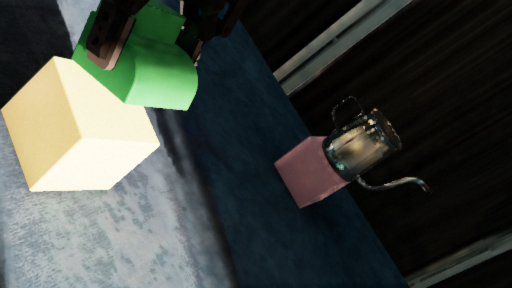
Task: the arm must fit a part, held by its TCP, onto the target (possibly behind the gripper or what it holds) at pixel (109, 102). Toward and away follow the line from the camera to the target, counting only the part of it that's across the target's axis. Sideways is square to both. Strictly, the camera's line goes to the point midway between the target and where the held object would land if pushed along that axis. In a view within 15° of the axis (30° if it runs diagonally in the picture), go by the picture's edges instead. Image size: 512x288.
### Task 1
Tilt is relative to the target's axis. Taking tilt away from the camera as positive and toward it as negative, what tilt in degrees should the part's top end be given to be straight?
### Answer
-16°

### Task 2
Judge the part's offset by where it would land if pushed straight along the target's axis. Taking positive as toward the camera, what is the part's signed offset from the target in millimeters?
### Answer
+2 mm

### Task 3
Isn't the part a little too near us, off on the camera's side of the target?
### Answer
Yes

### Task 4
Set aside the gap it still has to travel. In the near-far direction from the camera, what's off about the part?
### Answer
It's too near the camera.

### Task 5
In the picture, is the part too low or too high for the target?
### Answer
It's too low in the picture.

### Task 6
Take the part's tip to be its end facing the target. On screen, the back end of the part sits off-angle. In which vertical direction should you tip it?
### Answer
Down

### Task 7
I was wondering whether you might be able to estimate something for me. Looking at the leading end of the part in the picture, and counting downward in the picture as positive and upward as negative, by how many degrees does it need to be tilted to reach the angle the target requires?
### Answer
-20°

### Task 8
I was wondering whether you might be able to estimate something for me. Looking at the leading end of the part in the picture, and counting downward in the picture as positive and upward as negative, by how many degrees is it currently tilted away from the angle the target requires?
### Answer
+20°
